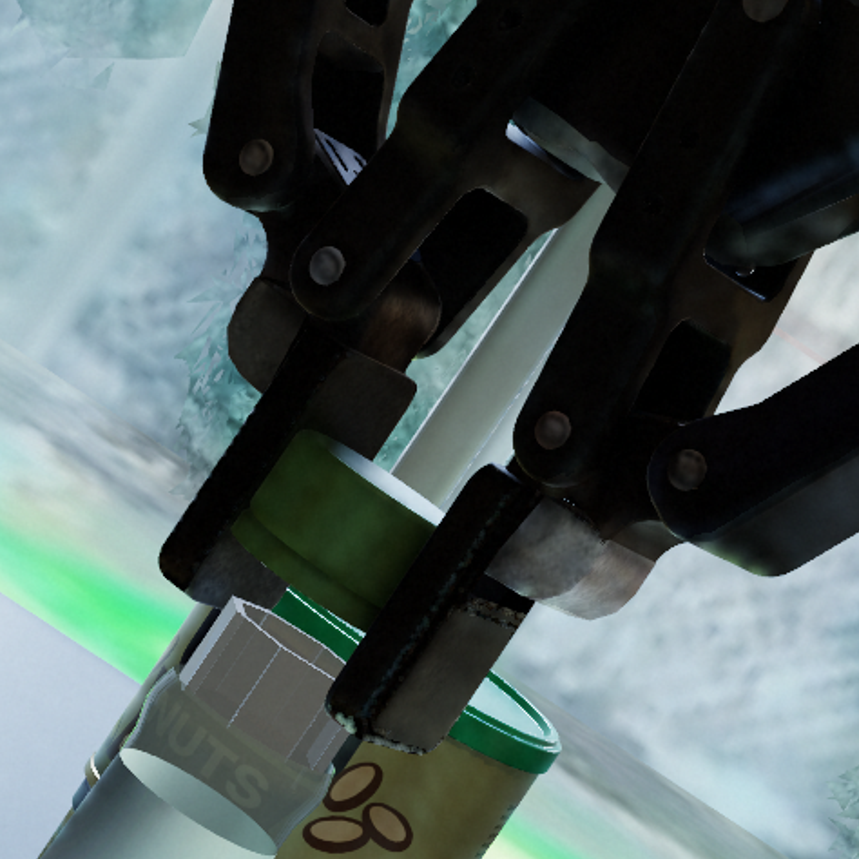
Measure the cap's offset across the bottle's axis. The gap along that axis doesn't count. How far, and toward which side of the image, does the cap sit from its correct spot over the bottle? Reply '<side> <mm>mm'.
left 2.1mm
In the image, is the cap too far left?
Yes
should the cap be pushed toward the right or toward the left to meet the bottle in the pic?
toward the right
